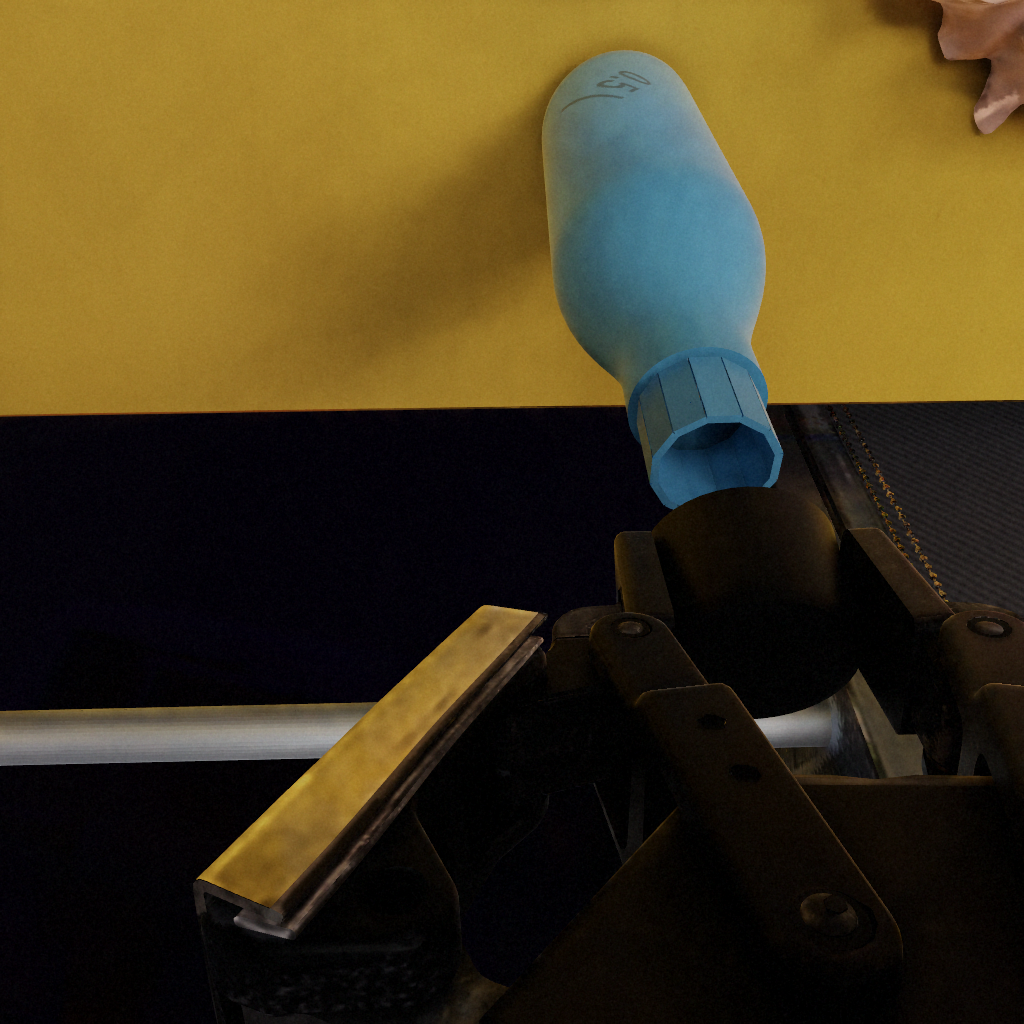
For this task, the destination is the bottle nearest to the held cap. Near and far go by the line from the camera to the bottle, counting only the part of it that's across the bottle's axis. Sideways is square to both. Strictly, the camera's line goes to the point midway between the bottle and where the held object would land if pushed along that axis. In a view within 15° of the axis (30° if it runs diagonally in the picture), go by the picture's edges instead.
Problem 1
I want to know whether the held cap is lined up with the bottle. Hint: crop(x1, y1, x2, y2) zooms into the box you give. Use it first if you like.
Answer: crop(500, 310, 950, 760)
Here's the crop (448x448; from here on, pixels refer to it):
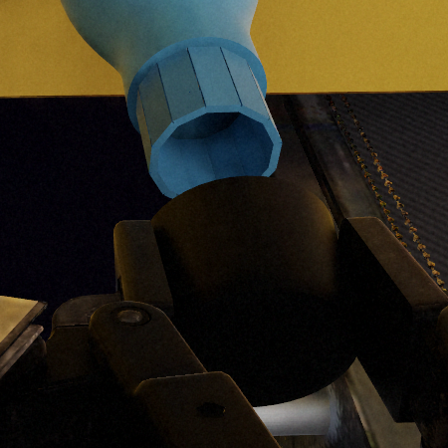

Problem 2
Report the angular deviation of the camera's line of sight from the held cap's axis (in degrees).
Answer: 48.5°

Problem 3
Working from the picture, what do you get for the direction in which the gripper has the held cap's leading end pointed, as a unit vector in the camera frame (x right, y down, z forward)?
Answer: [0.04, -0.70, 0.71]

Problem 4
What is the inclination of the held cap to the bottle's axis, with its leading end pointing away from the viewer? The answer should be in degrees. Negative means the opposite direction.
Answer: -1.5

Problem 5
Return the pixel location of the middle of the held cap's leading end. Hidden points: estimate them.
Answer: (235, 243)

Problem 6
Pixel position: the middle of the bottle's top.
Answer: (214, 158)

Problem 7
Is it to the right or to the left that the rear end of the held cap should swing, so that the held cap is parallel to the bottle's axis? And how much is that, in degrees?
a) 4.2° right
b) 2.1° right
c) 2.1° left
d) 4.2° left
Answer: a

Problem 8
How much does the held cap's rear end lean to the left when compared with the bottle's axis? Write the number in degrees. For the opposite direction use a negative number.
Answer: +4.2

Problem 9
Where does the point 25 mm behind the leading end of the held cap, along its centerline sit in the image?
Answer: (256, 345)

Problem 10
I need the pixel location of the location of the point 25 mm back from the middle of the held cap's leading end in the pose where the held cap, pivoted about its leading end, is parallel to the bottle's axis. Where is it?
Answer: (265, 341)

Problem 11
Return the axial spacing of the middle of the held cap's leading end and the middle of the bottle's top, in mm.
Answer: 38.3 mm

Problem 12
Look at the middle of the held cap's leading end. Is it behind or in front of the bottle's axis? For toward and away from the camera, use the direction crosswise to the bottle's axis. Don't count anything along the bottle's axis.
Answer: In front

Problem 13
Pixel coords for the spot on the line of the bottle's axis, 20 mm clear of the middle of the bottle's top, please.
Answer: (232, 214)
